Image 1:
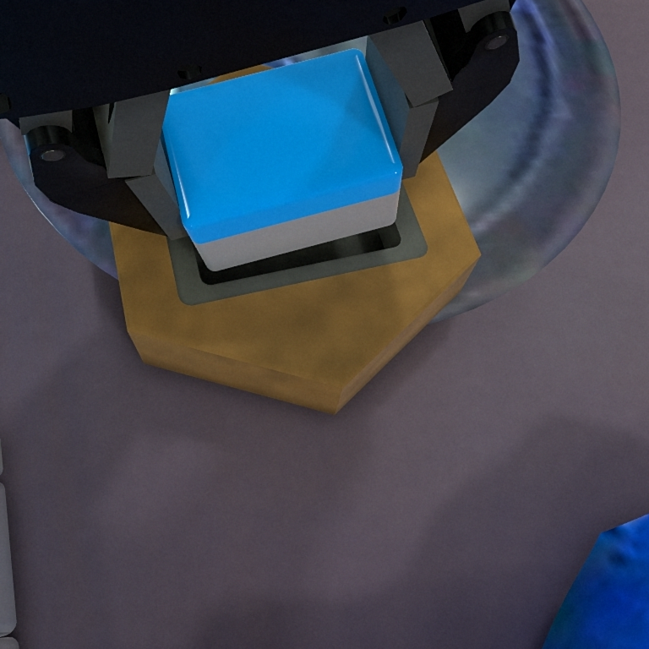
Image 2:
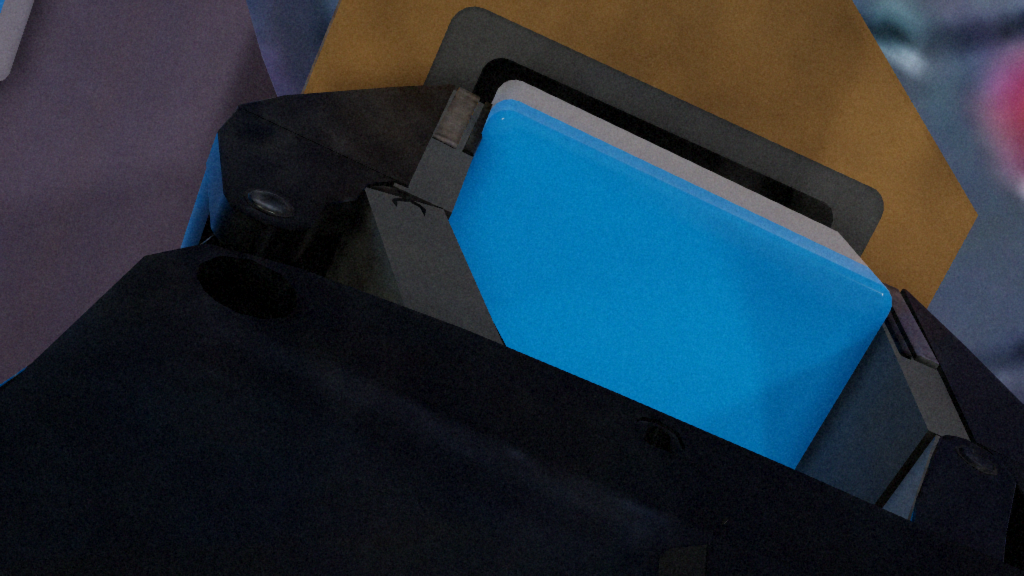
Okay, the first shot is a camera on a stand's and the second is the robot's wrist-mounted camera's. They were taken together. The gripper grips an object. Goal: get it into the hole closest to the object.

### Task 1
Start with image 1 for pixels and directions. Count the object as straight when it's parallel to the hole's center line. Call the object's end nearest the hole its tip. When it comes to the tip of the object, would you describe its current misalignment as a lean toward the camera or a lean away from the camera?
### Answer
Away

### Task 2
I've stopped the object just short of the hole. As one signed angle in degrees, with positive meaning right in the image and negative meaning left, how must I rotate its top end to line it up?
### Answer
7°

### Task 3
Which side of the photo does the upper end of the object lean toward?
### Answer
The left.

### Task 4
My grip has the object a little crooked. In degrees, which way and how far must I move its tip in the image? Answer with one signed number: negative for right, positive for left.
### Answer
7°
